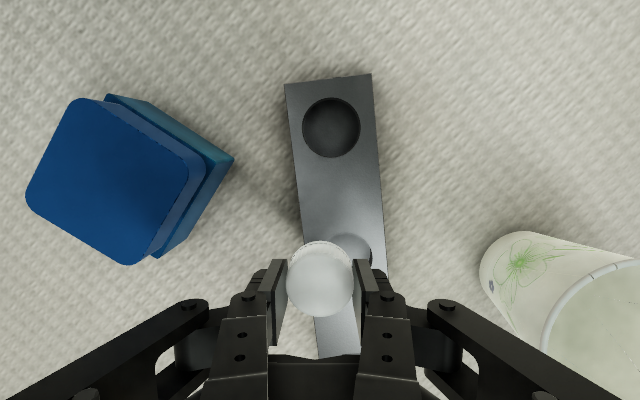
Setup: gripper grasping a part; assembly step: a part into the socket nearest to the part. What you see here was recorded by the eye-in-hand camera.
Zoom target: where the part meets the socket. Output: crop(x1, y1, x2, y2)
crop(260, 150, 440, 330)
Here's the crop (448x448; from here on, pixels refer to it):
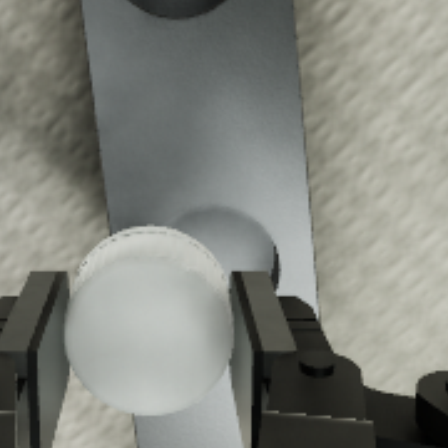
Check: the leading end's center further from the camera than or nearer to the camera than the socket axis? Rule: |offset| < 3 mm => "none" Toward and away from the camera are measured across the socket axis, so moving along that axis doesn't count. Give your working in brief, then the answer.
Leading end at [150, 302], socket at [211, 271]
Gap along the axis ≈ 31.1 mm
Pushed straight in, it lands at [152, 251]
Its miss has a component of 22.9 px nearer to the camera
Scale that way ≈ 3.98 px/mm
Offset = 22.9 / 3.98 = 5.8 mm
Answer: nearer
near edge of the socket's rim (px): [208, 205]
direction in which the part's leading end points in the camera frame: [0.02, -0.16, 0.99]
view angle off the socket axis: 21 degrees
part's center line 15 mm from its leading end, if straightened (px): [149, 333]
